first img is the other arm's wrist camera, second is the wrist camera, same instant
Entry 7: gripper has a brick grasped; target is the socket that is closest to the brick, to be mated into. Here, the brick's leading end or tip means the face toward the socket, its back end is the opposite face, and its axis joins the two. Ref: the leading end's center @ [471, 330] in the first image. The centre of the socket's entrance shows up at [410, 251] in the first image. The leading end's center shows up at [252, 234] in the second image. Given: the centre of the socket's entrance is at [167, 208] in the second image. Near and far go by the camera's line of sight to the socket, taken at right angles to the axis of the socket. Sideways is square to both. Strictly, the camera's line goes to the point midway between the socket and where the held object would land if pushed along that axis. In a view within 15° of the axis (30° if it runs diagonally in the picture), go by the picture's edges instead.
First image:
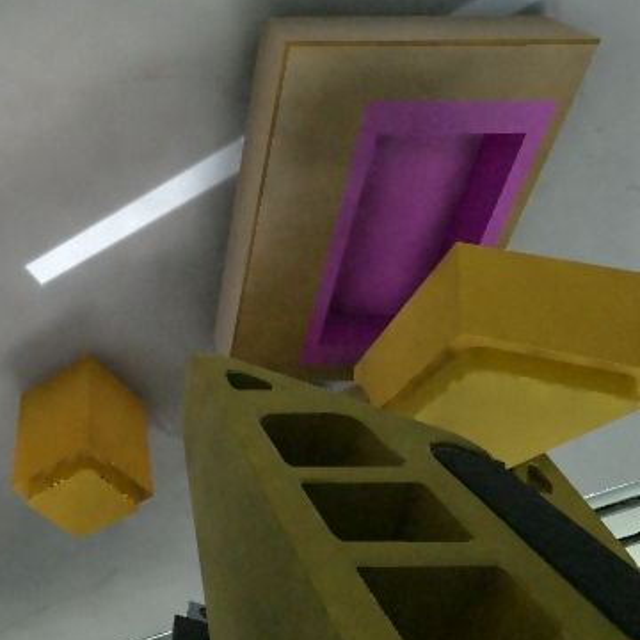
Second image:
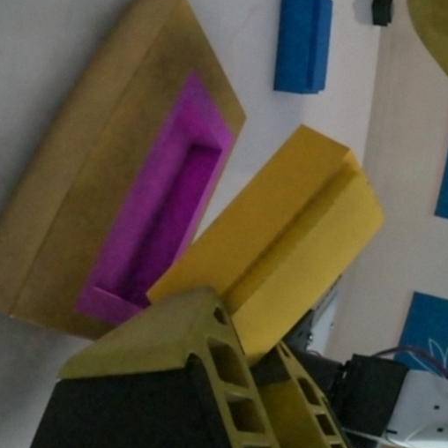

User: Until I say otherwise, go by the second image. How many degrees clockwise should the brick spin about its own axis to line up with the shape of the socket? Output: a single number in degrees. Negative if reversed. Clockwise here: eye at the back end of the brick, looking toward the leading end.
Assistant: +1
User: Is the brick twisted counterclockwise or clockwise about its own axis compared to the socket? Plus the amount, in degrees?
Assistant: Counterclockwise, 1°
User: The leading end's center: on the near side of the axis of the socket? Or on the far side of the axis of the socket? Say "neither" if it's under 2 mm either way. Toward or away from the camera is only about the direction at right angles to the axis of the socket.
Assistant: neither
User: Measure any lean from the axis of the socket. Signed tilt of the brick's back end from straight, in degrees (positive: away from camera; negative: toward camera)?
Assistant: -22°
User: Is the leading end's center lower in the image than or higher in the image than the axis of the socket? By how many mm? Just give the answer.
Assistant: 0 mm
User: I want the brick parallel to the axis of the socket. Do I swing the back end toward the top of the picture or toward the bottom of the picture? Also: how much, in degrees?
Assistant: Up, 19°
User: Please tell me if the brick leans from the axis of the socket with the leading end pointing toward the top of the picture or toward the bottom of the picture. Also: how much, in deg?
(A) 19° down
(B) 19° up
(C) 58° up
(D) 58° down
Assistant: B
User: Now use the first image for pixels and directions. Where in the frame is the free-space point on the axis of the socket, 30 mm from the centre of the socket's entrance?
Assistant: [468, 327]
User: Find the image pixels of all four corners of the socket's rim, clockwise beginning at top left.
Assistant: [376, 133], [527, 133], [436, 345], [317, 345]
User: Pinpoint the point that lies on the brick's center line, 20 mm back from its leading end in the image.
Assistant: [476, 417]
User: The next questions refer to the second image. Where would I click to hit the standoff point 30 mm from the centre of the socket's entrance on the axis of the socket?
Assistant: [249, 232]
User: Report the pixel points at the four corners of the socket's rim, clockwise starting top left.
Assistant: [187, 95], [222, 149], [150, 312], [93, 287]
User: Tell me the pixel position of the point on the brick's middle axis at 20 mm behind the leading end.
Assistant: [294, 272]
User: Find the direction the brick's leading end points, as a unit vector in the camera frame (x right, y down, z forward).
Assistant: [-0.49, -0.41, 0.76]
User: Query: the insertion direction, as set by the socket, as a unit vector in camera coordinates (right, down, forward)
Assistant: [-0.85, -0.20, 0.48]
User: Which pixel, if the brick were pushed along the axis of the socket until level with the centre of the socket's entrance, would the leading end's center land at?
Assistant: [167, 209]
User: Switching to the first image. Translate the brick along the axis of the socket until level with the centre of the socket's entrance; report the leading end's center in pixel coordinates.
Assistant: [411, 252]
